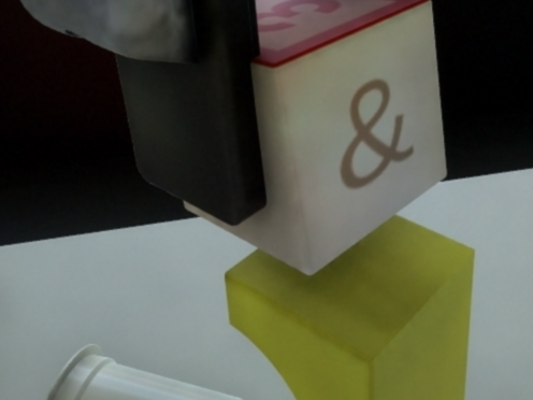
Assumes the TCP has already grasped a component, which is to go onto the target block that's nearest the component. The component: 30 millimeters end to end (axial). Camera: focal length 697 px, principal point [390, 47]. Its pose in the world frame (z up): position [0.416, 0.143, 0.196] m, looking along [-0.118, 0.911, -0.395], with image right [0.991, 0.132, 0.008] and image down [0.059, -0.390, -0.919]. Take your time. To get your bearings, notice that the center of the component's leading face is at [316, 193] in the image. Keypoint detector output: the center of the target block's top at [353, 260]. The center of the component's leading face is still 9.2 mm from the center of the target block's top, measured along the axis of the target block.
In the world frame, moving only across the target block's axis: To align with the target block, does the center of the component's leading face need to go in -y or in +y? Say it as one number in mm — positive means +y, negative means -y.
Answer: -4.2
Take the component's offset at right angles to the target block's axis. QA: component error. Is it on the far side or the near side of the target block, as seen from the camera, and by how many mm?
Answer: Far side, 5.5 mm
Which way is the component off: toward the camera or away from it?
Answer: Away from the camera, 5.5 mm.
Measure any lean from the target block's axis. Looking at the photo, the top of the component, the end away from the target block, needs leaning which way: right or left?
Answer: right
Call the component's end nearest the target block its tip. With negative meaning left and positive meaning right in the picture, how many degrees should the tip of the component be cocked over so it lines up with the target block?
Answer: -6°
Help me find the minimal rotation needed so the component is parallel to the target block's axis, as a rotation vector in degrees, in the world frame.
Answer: [3, 7, 0]
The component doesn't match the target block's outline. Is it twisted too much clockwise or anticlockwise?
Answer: clockwise
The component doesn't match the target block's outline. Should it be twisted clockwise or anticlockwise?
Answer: anticlockwise
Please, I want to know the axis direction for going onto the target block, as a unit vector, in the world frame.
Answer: [0.00, 0.00, -1.00]
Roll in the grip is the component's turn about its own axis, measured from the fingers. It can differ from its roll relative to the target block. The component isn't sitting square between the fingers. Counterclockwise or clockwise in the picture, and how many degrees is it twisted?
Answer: Clockwise, 5°
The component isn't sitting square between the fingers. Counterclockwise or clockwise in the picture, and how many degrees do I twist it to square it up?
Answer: Counterclockwise, 5°
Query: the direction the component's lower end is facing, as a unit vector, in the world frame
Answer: [0.12, -0.05, -0.99]
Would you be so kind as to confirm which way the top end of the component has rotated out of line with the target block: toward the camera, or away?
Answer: Away
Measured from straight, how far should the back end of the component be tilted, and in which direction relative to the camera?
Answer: 4°, toward the camera
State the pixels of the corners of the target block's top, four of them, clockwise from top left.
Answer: [220, 274], [340, 187], [477, 247], [370, 364]
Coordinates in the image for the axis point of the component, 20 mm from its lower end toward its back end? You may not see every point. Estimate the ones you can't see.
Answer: [298, 78]
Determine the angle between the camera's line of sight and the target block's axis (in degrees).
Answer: 50°
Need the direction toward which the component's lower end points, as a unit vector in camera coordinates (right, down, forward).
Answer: [0.11, 0.94, 0.33]
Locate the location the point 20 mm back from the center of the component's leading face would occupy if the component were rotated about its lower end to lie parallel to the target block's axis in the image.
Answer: [312, 80]
